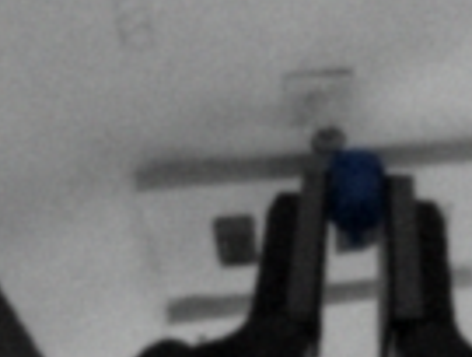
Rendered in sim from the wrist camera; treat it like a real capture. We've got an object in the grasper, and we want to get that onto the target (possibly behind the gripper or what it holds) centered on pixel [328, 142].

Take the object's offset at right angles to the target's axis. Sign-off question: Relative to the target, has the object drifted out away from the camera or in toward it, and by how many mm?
Out away from the camera, 6 mm

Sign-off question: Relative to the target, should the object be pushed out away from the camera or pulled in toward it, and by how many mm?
In toward the camera, 6 mm

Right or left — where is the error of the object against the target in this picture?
Right

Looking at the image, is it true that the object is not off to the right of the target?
No

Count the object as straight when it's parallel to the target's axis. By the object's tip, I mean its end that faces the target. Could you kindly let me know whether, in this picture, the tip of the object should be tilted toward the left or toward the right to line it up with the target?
The tip should be tilted toward the left.

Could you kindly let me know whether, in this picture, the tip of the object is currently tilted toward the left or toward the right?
The tip is tilted toward the right.

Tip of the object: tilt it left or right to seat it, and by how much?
Left by 12°
